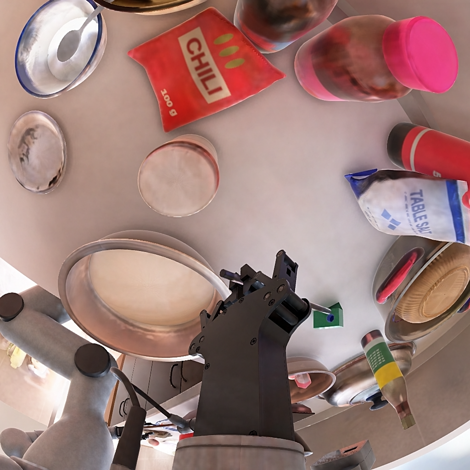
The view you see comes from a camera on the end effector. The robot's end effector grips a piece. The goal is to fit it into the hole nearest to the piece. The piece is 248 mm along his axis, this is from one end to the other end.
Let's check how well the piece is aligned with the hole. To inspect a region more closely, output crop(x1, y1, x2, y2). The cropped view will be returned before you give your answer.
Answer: crop(270, 260, 370, 360)
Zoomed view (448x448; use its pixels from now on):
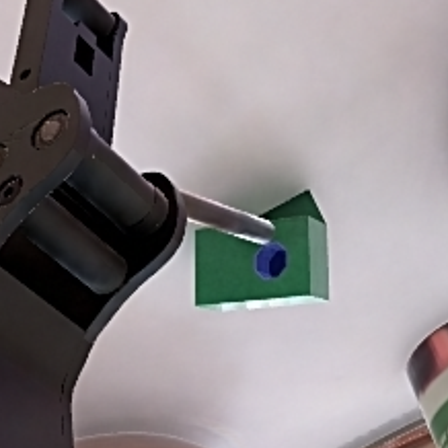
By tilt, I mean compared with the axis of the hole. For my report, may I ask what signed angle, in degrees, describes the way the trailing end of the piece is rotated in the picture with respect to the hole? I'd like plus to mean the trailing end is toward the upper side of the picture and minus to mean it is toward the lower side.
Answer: -2°
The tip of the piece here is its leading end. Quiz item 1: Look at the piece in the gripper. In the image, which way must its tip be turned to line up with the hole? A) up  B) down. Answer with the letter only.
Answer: B
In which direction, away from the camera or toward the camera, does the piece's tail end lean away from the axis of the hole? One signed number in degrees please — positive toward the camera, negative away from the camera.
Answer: 0
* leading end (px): x=265, y=232
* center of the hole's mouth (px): x=271, y=260
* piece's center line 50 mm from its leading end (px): x=216, y=215
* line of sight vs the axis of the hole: 19 deg
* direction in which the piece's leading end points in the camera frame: [0.64, 0.37, 0.67]
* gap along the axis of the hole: 15.3 mm
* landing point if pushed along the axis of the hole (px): x=278, y=237
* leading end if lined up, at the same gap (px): x=258, y=256
